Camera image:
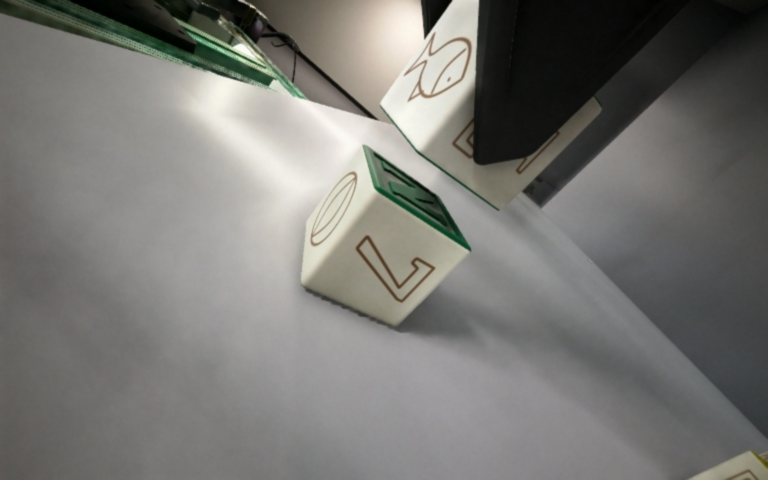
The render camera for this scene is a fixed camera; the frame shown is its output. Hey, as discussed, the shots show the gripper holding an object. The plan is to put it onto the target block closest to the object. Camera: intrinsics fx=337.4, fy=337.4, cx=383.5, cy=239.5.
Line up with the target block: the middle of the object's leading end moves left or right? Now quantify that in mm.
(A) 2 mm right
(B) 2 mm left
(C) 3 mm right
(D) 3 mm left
A
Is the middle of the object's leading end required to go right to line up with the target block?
yes
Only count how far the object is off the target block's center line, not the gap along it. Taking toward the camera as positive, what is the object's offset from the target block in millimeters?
-3 mm
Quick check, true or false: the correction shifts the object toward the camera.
True
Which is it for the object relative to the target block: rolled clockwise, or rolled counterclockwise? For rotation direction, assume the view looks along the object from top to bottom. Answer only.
counterclockwise
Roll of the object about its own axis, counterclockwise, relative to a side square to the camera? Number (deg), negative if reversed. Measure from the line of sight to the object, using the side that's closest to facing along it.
+34
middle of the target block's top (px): (415, 192)
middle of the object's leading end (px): (436, 157)
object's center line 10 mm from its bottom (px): (464, 124)
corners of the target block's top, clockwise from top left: (362, 140), (440, 196), (475, 252), (375, 187)
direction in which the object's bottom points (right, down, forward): [-0.61, 0.71, 0.37]
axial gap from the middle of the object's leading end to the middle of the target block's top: 10 mm
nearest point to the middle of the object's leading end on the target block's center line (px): (440, 162)
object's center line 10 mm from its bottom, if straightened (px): (464, 124)
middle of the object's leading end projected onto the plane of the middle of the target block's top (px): (412, 187)
